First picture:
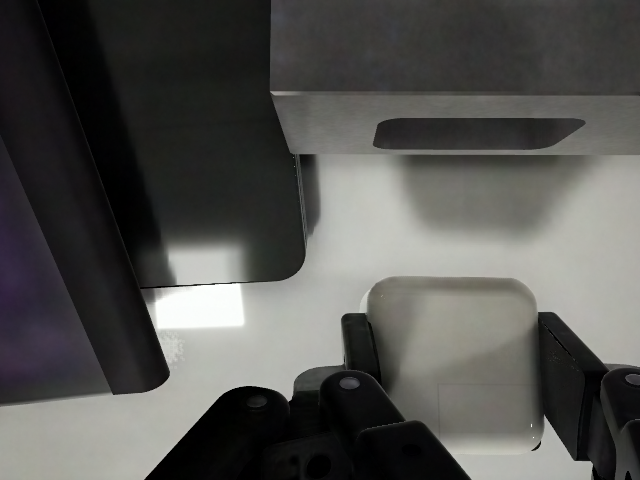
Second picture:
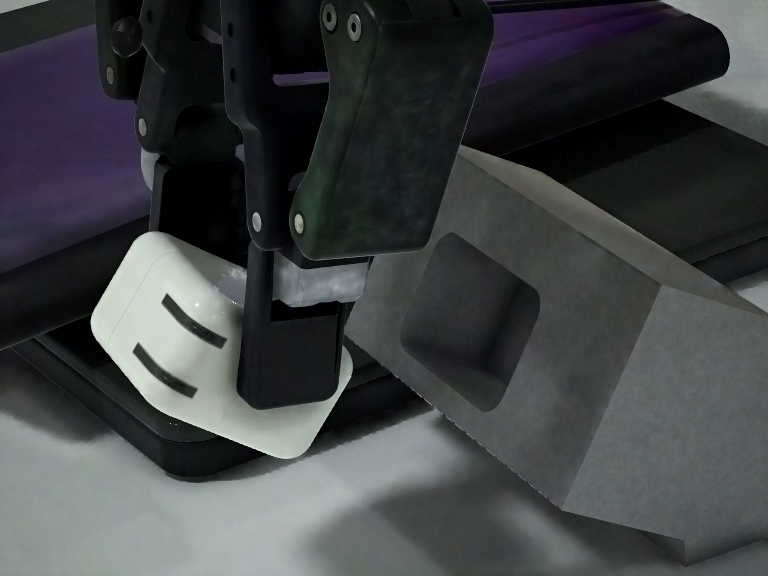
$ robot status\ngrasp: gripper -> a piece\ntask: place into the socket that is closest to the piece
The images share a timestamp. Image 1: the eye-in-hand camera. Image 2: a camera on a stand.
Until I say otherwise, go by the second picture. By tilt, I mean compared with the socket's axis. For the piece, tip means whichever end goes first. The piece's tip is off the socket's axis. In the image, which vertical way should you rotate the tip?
Up
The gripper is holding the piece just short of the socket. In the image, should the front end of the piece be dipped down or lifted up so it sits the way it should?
up
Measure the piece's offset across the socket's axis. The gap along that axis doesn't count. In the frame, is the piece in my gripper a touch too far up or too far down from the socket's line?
down
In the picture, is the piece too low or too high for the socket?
It's too low in the picture.
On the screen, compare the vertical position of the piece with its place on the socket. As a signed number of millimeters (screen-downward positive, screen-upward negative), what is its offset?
+23 mm
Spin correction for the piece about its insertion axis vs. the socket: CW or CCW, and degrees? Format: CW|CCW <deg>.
CCW 3.7
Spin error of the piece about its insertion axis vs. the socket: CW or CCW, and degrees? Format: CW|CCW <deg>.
CW 3.7
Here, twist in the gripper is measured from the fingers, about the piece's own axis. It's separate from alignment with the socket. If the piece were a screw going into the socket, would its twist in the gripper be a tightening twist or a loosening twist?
It would be a tightening twist of 2.6 degrees.
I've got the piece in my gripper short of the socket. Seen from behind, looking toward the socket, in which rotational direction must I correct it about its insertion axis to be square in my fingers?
Counter-clockwise
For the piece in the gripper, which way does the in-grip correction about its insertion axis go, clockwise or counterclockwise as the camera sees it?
counterclockwise
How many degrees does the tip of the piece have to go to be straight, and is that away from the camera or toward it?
1.7°, toward the camera
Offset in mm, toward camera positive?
-9 mm
